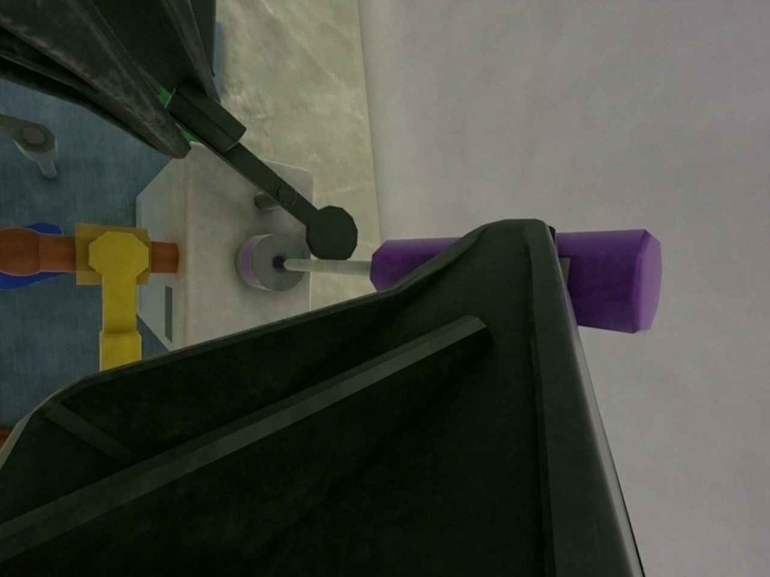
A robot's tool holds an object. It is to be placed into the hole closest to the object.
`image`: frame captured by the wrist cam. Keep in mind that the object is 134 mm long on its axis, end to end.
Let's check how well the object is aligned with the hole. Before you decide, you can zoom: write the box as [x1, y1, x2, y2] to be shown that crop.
[230, 210, 330, 310]
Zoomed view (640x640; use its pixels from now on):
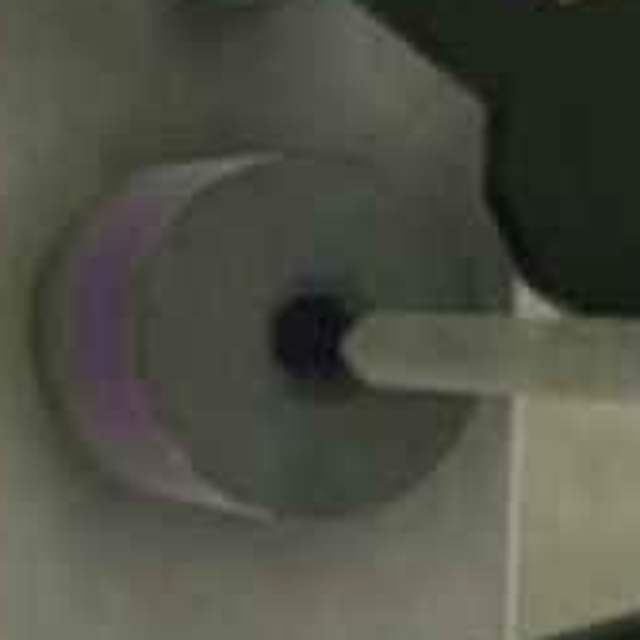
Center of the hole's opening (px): (323, 339)
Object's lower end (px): (357, 347)
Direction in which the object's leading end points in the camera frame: [-0.67, -0.08, 0.74]
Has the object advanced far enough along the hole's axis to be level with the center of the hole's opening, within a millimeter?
No
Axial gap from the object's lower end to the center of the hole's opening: 11 mm
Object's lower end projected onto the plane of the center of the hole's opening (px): (294, 344)
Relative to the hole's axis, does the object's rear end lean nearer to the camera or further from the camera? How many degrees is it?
Further, 0.7 degrees
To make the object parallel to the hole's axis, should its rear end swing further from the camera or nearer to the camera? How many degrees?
Nearer, 0.7 degrees
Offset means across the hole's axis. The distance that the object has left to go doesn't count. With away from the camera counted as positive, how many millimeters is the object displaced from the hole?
-2 mm
